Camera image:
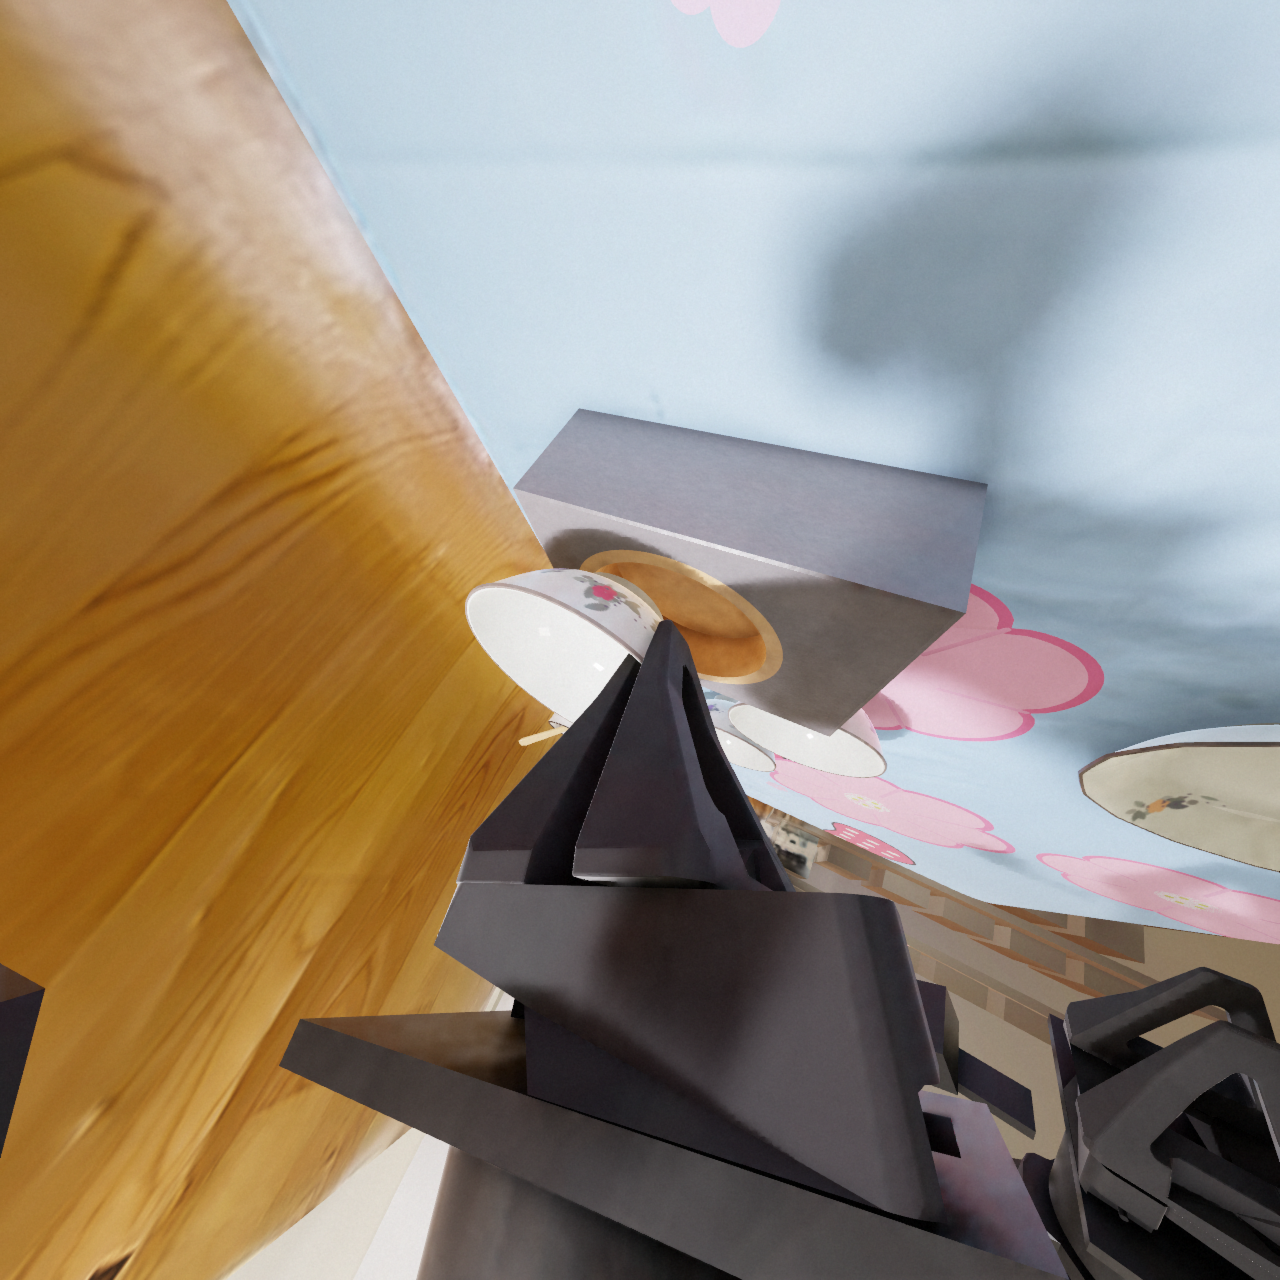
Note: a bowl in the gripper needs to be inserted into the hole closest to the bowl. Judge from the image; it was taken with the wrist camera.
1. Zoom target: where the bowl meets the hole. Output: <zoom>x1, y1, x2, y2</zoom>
<zoom>390, 410, 840, 860</zoom>
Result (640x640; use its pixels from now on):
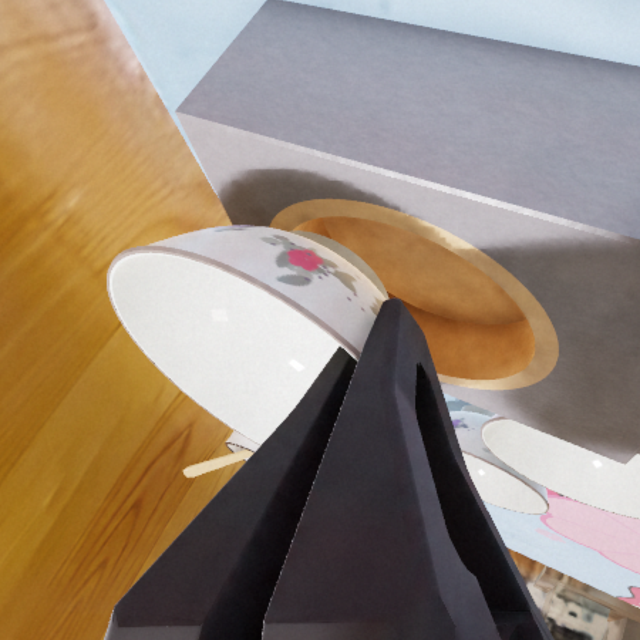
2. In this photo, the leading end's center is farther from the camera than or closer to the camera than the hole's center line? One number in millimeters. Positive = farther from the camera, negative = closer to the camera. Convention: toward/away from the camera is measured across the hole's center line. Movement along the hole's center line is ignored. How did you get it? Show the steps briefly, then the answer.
Leading end at (327, 285), hole at (402, 309)
Gap along the axis ≈ 5.6 mm
Pushed straight in, it lands at (336, 270)
Its miss has a component of 2.9 px closer to the camera
Scale that way ≈ 1.5 px/mm
Offset = 2.9 / 1.5 = 1.9 mm
Answer: -1.9
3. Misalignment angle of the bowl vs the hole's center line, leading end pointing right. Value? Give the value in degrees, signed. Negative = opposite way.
4
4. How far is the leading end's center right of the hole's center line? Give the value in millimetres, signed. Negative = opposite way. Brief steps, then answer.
Leading end at (327, 285), hole at (402, 309)
Gap along the axis ≈ 5.6 mm
Pushed straight in, it lands at (336, 270)
Its miss has a component of 76.6 px left
Scale that way ≈ 3.41 px/mm
Offset = 76.6 / 3.41 = 22.5 mm
Answer: -22.5
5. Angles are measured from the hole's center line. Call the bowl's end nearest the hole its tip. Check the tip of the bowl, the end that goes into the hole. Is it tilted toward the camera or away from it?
Away from it
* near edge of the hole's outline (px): (447, 248)
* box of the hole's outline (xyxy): [285, 217, 534, 379]
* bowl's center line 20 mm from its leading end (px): (291, 336)
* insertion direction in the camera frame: [0.44, -0.82, 0.38]
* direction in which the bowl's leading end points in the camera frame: [0.46, -0.73, 0.51]
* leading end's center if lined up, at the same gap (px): (394, 324)
